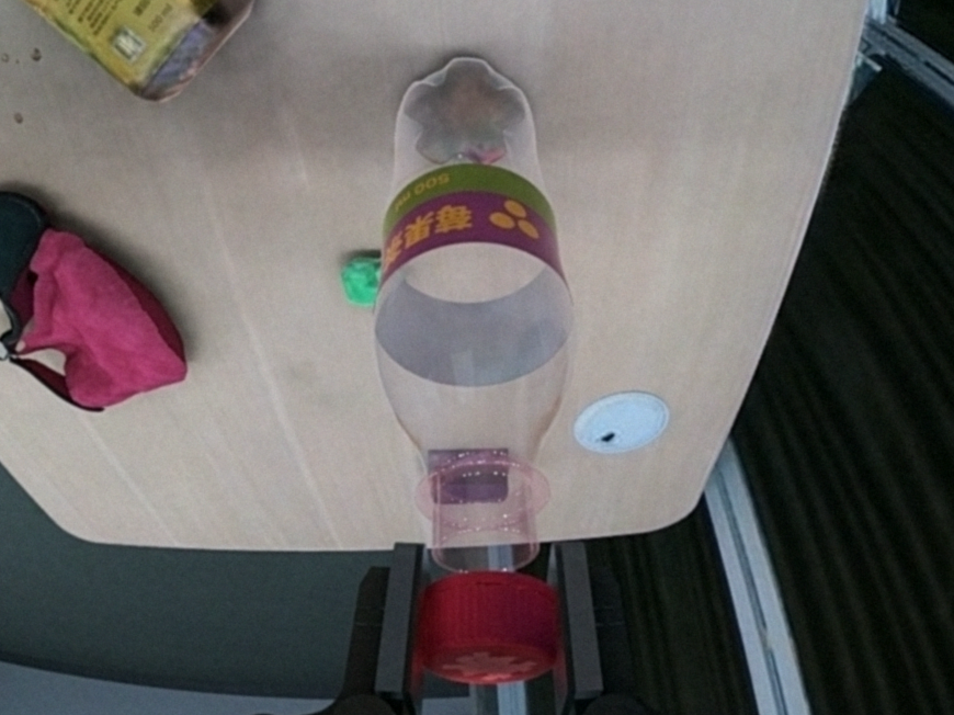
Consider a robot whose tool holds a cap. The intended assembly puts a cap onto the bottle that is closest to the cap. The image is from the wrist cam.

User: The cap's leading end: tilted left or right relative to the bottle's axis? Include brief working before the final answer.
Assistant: Leading end at (489, 598)
10 mm back along its center line: (489, 640)
If it were straight, that would be at (491, 640)
The difference has a component of 2.7 px left
At about 4.68 px/mm, that's 2.7 / 4.68 = 0.6 mm
Its tail end leans asin(0.6 / 10) = 3° that way, so its leading end points right
Answer: right

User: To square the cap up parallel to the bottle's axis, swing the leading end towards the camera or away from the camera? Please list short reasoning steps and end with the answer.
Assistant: If it were straight, the cap would be seen about 68° from end-on
It's seen about 66° from end-on
Its tail end leans 68 - 66 = 2° towards the camera, so its leading end points away from the camera
Answer: towards
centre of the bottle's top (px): (485, 553)
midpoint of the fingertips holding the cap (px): (489, 588)
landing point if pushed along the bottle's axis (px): (486, 554)
